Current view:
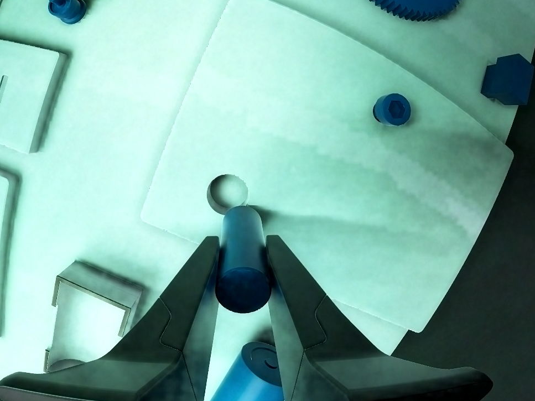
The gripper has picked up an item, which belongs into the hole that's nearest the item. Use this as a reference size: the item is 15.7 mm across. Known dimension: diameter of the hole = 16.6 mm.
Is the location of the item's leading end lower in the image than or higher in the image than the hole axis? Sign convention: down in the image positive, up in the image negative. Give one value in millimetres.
11.4
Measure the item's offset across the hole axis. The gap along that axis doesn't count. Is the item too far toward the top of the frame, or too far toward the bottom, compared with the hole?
Too far toward the bottom
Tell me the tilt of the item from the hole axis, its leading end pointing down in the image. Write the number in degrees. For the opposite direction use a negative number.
-8
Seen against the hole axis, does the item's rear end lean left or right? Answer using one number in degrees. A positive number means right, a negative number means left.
1
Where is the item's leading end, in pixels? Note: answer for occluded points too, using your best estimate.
(242, 223)
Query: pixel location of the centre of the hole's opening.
(227, 194)
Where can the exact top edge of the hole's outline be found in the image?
(227, 174)
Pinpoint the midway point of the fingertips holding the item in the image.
(239, 247)
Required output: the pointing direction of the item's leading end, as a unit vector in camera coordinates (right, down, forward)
[0.03, -0.46, 0.89]
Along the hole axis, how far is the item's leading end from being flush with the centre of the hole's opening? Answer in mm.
Hard to tell when looking along the axis: about 0 to 8 mm. A look from the side would help.
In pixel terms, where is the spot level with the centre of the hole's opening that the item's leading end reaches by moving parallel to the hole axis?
(242, 222)
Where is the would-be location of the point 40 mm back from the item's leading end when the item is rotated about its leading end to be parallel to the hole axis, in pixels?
(241, 258)
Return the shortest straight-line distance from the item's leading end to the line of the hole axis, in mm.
12.8 mm
